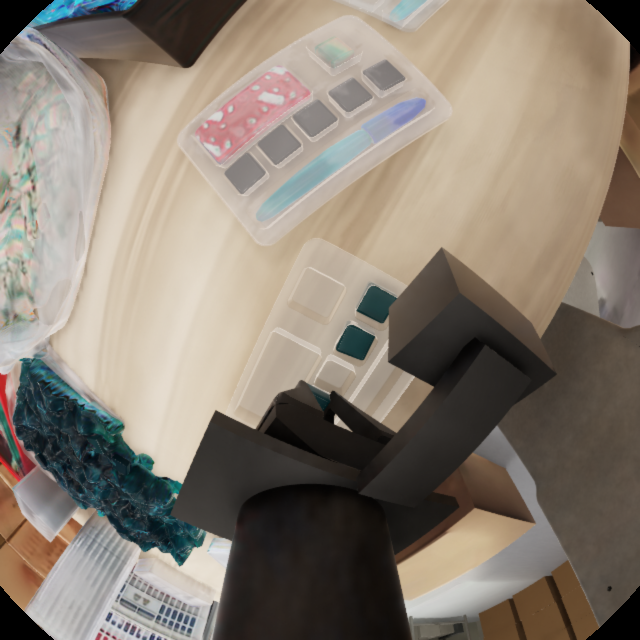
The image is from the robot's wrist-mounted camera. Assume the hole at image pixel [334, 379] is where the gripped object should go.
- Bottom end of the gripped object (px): (310, 398)
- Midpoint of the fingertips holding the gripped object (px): (313, 393)
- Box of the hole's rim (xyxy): [311, 358, 357, 399]
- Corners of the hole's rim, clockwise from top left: (327, 358), (357, 373), (340, 399), (311, 385)
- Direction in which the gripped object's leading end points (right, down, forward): [0.00, -0.29, 0.96]
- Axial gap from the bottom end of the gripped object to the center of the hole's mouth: 3.6 mm
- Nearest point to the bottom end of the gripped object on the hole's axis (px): (334, 382)
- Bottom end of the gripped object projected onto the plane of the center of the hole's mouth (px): (310, 395)
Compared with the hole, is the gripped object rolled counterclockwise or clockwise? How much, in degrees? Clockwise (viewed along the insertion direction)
3° clockwise
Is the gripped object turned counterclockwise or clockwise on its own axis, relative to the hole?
Clockwise
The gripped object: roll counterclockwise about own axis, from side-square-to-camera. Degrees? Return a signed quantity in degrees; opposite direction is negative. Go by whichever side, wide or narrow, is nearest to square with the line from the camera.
-27
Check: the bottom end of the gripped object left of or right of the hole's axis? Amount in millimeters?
14.4 mm left
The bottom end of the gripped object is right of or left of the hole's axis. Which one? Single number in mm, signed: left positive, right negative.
14.4
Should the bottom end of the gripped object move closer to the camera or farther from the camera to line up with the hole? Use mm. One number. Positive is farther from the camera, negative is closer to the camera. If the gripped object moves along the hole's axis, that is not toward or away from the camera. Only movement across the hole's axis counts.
-14.7
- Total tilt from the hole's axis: 4°
